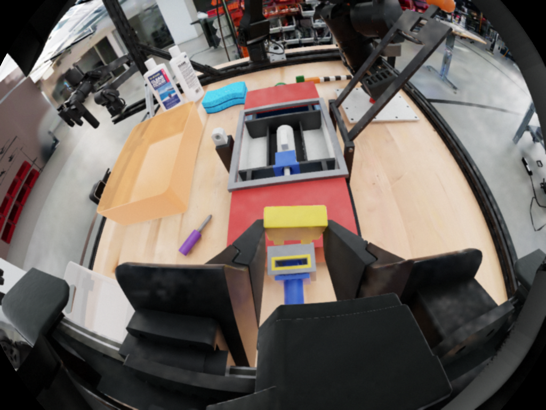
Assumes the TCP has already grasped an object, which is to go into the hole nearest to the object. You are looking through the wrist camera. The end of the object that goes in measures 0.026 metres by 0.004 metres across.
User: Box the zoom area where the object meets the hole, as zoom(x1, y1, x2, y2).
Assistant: zoom(240, 170, 350, 280)
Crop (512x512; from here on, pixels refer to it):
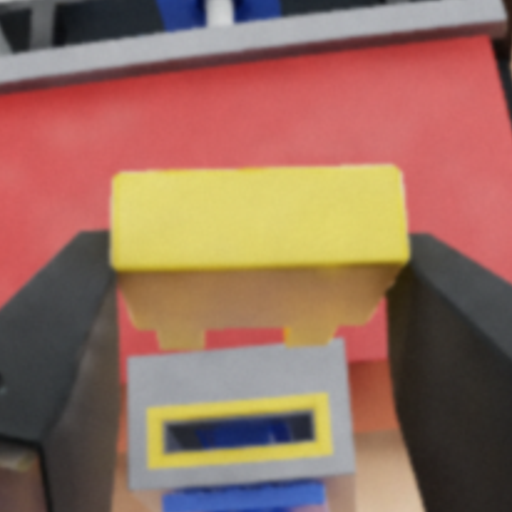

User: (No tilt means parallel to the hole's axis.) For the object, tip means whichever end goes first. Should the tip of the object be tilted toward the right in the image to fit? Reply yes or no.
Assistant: yes

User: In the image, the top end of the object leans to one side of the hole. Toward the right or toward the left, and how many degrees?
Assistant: Toward the right, 5°

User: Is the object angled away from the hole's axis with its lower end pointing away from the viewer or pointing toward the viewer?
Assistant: Away

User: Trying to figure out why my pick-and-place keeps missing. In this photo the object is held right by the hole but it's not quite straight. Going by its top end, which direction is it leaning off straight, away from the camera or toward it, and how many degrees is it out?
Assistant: Toward the camera, 11°

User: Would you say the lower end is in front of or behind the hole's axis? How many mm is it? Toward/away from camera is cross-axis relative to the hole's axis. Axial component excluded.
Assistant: Behind, 4.7 mm

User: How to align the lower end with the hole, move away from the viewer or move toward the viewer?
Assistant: Toward

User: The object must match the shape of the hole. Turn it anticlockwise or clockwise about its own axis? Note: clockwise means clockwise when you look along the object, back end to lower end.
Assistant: Anticlockwise

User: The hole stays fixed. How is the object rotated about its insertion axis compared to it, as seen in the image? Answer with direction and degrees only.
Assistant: clockwise 2 degrees

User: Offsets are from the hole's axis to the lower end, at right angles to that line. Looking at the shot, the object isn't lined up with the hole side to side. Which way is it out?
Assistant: Right

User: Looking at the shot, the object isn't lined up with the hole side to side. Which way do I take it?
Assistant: Left

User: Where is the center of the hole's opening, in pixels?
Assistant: (238, 431)

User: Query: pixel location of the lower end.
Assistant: (243, 341)

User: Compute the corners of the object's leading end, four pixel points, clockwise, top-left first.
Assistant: (166, 335), (320, 331), (320, 346), (166, 350)

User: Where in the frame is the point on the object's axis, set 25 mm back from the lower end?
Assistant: (248, 303)

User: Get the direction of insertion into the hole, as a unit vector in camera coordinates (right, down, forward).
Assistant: [0.20, 0.51, 0.84]

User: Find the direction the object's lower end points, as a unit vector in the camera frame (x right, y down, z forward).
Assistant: [0.06, 0.38, 0.92]

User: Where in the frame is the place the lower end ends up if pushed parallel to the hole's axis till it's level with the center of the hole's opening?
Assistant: (261, 396)

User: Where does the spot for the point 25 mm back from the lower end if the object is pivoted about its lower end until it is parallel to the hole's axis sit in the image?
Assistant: (222, 276)
